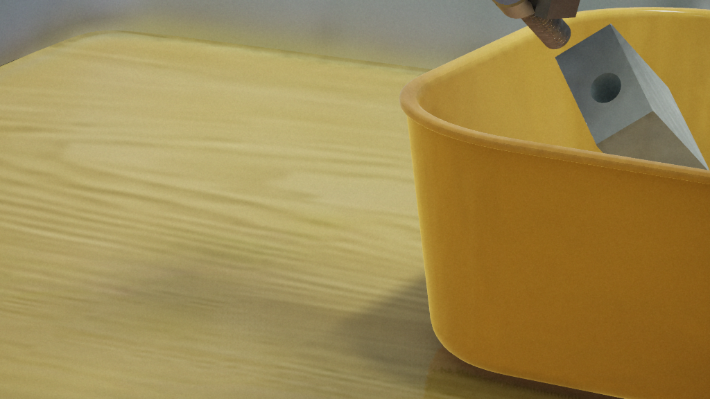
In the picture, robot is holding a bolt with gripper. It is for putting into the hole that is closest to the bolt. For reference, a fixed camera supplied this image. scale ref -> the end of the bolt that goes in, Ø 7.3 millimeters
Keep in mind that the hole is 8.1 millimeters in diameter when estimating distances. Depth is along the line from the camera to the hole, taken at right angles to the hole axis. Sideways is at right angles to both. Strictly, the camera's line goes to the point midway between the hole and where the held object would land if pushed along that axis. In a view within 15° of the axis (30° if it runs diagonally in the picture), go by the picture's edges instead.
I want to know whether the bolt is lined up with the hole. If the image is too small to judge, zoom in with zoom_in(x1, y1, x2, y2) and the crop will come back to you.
zoom_in(480, 0, 660, 180)
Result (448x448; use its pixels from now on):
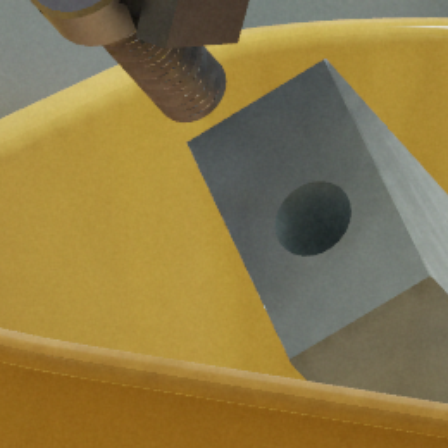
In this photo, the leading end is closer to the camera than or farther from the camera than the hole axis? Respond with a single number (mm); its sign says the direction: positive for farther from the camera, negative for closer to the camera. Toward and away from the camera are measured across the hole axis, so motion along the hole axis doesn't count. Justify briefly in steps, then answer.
Leading end at (193, 90), hole at (313, 218)
Gap along the axis ≈ 17.0 mm
Pushed straight in, it lands at (261, 163)
Its miss has a component of 75.9 px farther from the camera
Scale that way ≈ 8.29 px/mm
Offset = 75.9 / 8.29 = 9.2 mm
=> 9.2
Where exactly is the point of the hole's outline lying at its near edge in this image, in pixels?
(336, 243)
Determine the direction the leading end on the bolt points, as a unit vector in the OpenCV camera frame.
[0.44, 0.38, 0.81]
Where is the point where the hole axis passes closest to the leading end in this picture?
(245, 146)
